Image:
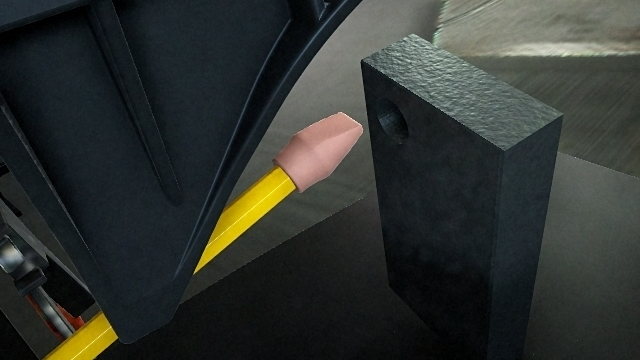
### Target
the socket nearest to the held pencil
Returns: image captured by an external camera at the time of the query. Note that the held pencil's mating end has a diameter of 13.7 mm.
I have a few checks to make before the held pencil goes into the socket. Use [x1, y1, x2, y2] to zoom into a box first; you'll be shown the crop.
[190, 0, 470, 280]
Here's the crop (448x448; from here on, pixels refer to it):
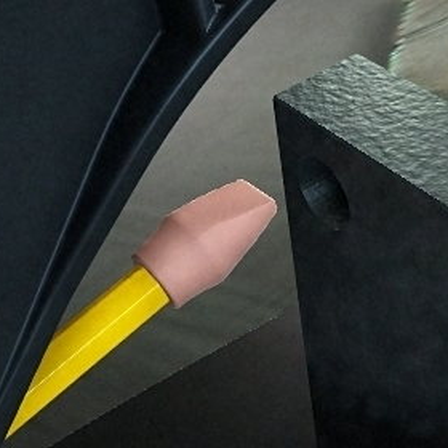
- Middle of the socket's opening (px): (323, 193)
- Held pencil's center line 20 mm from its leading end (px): (168, 270)
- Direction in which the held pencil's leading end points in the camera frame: [0.75, -0.64, 0.19]

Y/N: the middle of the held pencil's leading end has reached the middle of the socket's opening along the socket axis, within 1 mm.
No
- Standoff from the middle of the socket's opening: 13.5 mm
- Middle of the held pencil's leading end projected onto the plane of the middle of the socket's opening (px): (326, 157)

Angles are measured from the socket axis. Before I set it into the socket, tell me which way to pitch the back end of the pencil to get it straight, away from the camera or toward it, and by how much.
Toward the camera by 6°

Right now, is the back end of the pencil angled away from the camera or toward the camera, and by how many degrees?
Away from the camera, 6 degrees

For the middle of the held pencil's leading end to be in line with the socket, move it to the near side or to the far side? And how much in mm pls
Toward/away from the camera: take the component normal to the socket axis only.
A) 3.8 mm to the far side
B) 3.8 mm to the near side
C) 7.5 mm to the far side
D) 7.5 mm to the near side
C

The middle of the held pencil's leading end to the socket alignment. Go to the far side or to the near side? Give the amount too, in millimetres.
7.5 mm to the far side
